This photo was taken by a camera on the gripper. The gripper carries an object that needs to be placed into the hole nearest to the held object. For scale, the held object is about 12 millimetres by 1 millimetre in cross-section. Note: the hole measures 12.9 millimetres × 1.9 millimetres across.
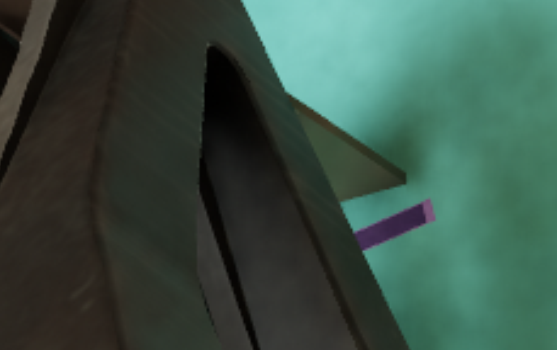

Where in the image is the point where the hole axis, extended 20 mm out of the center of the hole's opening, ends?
(222, 143)
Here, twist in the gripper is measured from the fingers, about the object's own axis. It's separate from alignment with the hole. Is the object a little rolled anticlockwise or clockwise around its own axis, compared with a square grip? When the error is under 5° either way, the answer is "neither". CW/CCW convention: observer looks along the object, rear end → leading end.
clockwise
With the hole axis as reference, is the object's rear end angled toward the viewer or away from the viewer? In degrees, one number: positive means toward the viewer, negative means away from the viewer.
1
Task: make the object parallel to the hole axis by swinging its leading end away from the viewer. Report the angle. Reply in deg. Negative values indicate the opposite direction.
-1
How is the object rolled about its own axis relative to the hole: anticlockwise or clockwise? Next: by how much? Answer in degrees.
10° clockwise
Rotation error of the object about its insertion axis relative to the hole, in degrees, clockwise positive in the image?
+10
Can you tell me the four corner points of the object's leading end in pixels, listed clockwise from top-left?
(286, 206), (406, 173), (407, 184), (287, 216)
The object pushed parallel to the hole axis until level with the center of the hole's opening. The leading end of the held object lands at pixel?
(355, 202)
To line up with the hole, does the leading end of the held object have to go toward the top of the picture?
no
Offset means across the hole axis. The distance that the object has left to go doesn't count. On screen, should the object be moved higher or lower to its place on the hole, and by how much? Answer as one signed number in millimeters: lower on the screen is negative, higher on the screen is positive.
-2.5 mm
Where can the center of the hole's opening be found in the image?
(359, 241)
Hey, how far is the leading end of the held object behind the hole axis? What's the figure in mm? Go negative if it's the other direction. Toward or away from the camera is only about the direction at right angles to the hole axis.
2.6
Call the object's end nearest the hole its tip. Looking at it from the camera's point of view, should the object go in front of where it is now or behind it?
front
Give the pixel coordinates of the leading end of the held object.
(345, 195)
